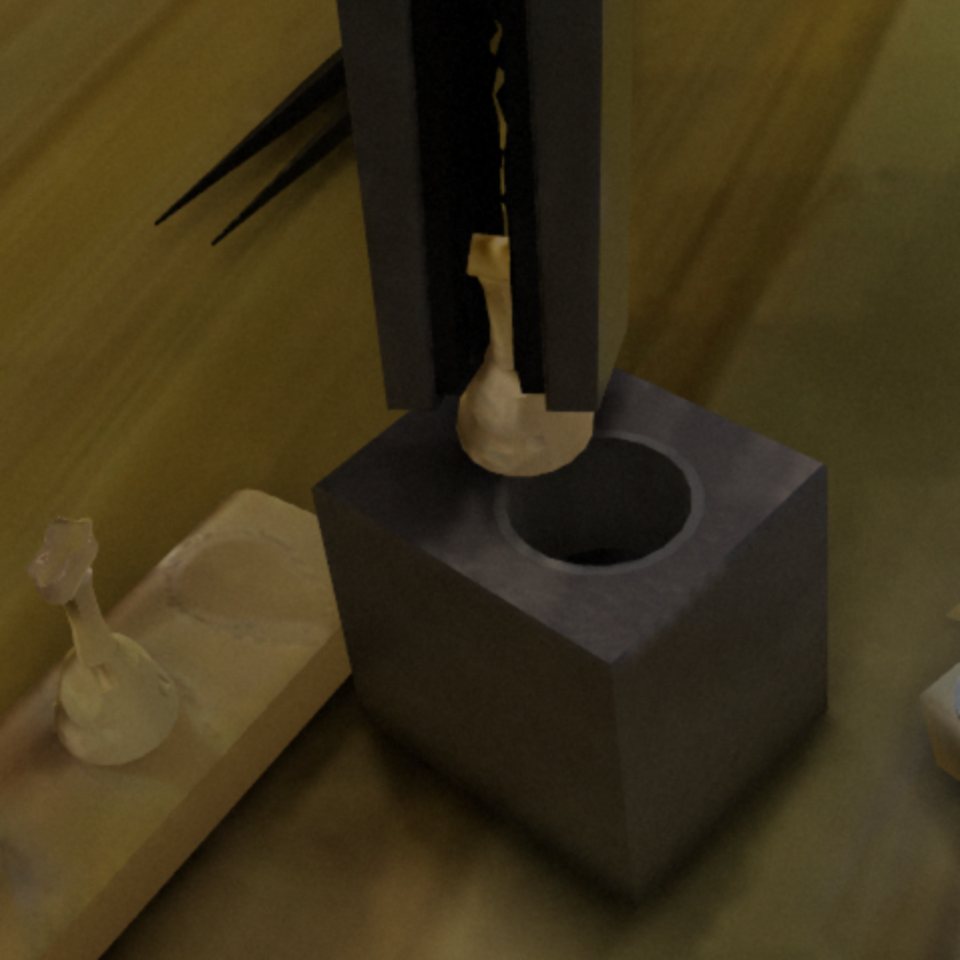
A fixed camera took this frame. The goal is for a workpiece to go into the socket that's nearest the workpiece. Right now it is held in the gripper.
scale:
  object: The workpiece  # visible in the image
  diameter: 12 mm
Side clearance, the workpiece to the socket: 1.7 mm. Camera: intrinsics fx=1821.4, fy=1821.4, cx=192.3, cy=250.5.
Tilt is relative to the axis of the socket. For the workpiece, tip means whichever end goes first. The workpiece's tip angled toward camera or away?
away
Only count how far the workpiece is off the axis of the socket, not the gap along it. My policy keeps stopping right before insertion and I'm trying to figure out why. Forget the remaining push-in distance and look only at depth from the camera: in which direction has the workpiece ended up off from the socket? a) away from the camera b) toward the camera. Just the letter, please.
a
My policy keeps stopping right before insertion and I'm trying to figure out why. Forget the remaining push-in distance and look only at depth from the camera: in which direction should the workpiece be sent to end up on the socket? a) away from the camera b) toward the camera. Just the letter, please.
b
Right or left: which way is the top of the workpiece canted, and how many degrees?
Left, 2 degrees
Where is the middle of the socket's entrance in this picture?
x=597, y=499
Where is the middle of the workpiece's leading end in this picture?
x=525, y=426
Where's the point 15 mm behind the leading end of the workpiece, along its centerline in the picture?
x=505, y=305
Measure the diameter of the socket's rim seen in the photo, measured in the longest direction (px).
185
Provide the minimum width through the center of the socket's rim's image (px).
127
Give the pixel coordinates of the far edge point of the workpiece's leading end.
x=520, y=377
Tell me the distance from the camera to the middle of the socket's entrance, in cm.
16.0 cm
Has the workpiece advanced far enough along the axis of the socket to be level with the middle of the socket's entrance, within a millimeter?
Yes
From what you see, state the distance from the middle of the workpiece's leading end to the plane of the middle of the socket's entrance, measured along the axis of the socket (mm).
1
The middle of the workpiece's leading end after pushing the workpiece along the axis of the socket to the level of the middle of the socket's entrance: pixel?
x=526, y=432
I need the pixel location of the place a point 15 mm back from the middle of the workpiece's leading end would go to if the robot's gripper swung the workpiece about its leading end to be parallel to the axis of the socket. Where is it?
x=508, y=294
